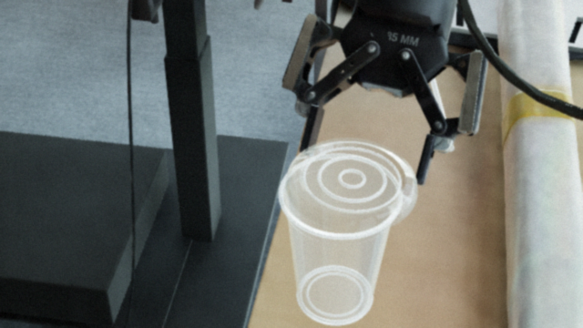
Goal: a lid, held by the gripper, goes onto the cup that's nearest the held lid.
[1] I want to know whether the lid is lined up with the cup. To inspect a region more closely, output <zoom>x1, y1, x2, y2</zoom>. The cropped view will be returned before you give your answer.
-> <zoom>230, 48, 510, 328</zoom>
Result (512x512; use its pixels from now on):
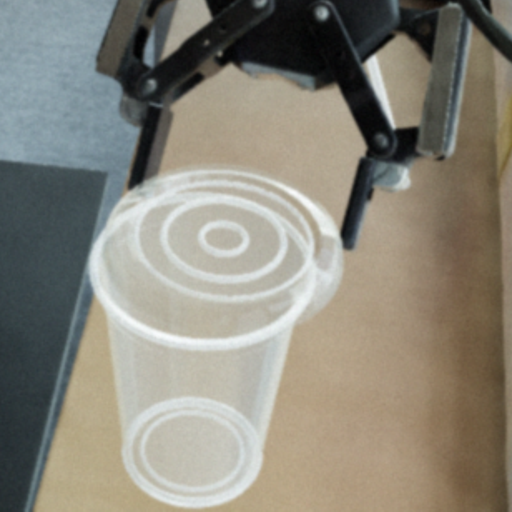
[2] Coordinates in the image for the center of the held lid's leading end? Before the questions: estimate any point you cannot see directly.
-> (222, 253)
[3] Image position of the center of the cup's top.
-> (202, 264)
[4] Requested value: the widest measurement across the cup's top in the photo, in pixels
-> 226 px
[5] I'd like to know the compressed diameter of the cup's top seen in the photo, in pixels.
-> 153 px
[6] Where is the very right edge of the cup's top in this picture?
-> (316, 271)
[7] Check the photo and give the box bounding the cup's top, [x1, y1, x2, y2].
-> [90, 191, 315, 344]
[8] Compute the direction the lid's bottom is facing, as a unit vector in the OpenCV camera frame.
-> [-0.03, 0.76, 0.64]
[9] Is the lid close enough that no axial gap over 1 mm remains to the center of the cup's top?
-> No
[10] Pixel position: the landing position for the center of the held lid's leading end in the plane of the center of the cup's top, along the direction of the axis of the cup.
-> (220, 278)
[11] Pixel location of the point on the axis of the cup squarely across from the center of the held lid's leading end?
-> (203, 239)
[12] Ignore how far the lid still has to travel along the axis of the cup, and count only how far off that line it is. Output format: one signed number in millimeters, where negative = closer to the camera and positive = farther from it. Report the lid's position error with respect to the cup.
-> -8.0
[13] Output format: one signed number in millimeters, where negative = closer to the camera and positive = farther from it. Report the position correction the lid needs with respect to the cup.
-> 8.0
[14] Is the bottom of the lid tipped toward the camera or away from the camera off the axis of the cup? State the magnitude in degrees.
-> Toward, 1°
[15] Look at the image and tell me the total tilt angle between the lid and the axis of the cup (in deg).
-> 2°
